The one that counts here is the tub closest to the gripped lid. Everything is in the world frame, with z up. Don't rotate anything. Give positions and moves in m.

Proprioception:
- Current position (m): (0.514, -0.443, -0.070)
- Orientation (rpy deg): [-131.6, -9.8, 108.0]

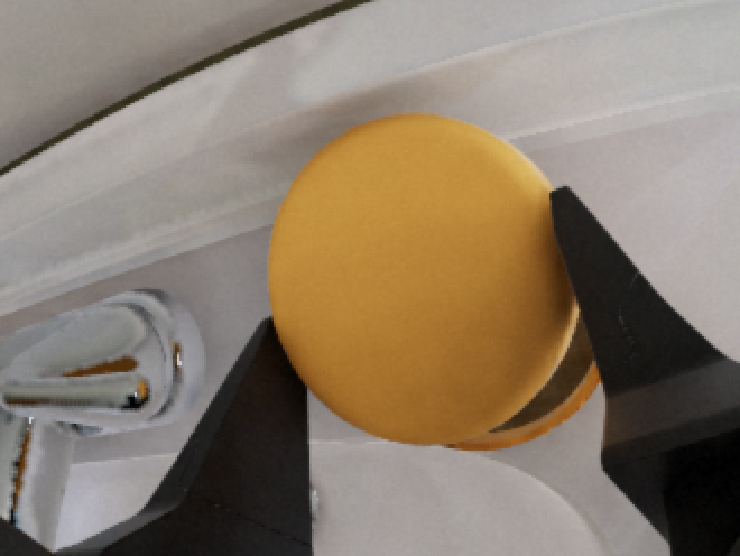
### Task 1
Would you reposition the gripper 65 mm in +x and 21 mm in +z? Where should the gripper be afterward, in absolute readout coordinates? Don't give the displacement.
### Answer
(0.579, -0.443, -0.049)
